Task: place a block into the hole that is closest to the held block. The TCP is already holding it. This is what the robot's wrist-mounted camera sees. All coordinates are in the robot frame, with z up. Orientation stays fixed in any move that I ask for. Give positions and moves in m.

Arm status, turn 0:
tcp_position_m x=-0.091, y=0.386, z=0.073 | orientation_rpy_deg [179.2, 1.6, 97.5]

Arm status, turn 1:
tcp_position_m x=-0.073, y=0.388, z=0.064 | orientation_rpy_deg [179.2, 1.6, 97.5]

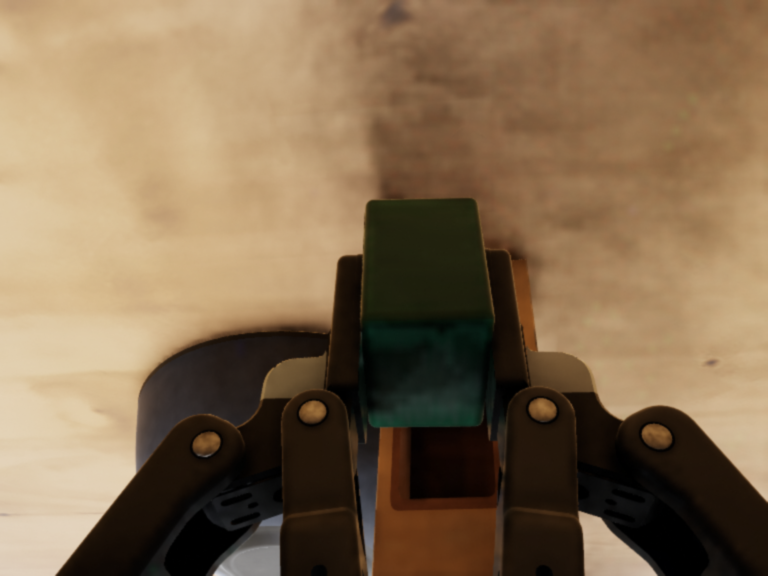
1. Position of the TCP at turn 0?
x=-0.091, y=0.386, z=0.073
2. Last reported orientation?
[179.2, 1.6, 97.5]
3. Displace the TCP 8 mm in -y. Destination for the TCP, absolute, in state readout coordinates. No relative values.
x=-0.073, y=0.380, z=0.064
